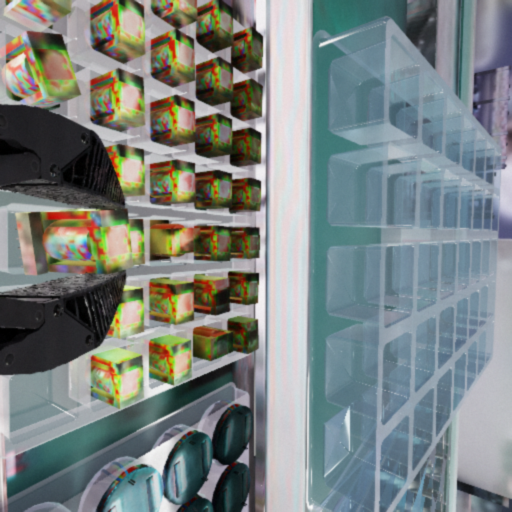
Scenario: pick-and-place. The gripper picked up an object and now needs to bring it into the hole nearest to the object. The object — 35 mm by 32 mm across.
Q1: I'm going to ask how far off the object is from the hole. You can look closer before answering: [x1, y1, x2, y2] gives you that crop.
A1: [0, 150, 210, 360]
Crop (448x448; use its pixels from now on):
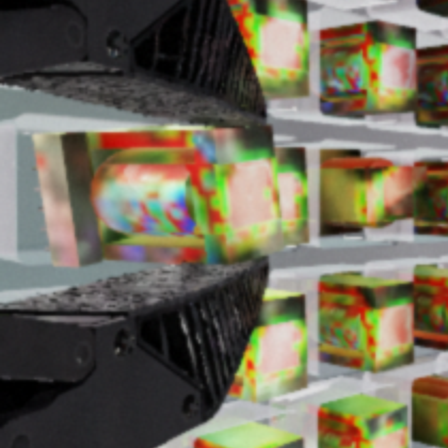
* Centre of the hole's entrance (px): (97, 191)
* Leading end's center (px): (92, 190)
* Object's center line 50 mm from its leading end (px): (244, 193)
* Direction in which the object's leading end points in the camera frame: [-0.94, -0.03, 0.34]
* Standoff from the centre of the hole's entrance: 13 mm
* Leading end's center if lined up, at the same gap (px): (120, 192)
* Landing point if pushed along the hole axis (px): (69, 190)
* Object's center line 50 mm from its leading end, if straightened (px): (198, 193)

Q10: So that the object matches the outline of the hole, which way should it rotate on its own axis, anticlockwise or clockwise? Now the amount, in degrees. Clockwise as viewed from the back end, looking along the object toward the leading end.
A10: Clockwise, 8.5°

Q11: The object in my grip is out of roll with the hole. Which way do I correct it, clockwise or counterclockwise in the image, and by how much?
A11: Clockwise, by 8.5°.

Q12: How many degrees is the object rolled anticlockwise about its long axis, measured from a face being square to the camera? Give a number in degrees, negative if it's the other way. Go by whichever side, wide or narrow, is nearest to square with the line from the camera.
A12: 8.6

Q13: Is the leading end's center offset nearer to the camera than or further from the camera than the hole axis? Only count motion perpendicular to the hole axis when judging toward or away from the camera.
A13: Nearer

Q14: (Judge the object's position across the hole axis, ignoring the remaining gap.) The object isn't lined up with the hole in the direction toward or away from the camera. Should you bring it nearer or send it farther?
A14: Farther

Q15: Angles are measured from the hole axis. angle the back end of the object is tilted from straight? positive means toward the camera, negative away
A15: -14.6°

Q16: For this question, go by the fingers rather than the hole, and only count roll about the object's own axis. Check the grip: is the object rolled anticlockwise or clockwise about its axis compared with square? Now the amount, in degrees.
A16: Anticlockwise, 7.6°
